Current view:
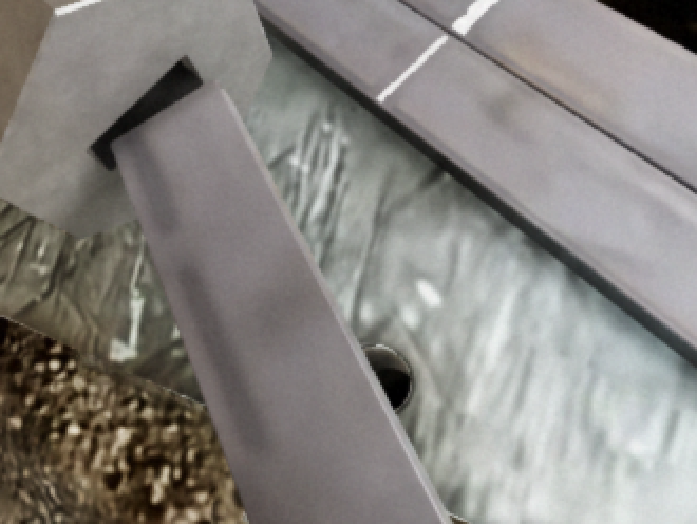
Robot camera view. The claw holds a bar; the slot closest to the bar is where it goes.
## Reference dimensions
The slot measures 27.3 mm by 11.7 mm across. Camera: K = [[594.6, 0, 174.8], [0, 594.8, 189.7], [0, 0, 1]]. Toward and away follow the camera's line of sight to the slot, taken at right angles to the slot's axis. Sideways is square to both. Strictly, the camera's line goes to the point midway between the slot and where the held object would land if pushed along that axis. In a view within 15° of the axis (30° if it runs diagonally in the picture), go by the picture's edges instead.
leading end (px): (170, 120)
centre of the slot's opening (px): (146, 115)
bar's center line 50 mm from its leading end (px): (274, 356)
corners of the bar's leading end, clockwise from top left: (108, 142), (214, 76), (231, 98), (130, 159)
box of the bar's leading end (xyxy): [108, 76, 231, 159]
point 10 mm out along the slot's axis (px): (176, 146)
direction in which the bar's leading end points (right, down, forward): [-0.34, -0.81, 0.49]
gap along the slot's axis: 4.2 mm
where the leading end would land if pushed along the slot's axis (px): (157, 107)
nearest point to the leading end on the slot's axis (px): (159, 128)
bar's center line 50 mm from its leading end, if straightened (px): (356, 305)
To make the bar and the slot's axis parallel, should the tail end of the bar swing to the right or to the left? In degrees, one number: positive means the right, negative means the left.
+17
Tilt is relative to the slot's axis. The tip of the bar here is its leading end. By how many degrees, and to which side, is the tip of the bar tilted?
17° to the right
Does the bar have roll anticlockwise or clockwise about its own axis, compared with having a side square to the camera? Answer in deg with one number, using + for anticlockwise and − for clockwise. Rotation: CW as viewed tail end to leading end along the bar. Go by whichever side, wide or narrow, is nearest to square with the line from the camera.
+12
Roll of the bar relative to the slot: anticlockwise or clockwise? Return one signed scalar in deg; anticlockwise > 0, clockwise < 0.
+3
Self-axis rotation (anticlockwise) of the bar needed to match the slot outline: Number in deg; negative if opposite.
-3
